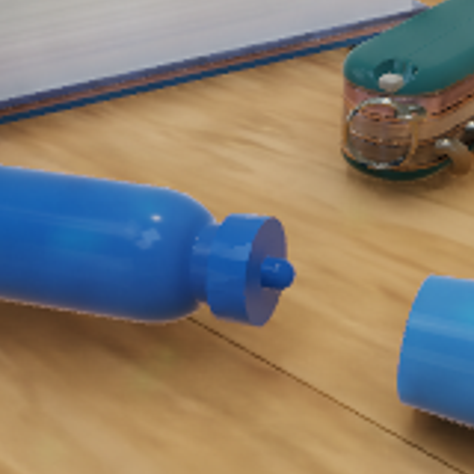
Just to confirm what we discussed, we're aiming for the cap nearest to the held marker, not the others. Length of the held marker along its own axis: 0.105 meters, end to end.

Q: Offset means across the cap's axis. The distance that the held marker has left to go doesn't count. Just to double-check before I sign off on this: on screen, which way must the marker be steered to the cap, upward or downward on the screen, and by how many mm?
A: Downward, 4.0 mm

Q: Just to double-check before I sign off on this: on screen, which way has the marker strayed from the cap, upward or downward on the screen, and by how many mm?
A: Upward, 4.0 mm

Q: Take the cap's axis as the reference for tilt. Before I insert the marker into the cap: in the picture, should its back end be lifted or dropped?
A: Lifted

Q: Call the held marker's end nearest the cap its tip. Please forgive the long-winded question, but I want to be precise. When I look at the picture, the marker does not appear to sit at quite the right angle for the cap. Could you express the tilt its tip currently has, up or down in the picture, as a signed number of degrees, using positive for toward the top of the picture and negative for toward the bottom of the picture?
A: +3°

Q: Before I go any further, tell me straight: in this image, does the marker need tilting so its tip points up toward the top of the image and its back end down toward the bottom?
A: No

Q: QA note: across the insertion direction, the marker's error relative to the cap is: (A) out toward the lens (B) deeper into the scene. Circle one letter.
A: A
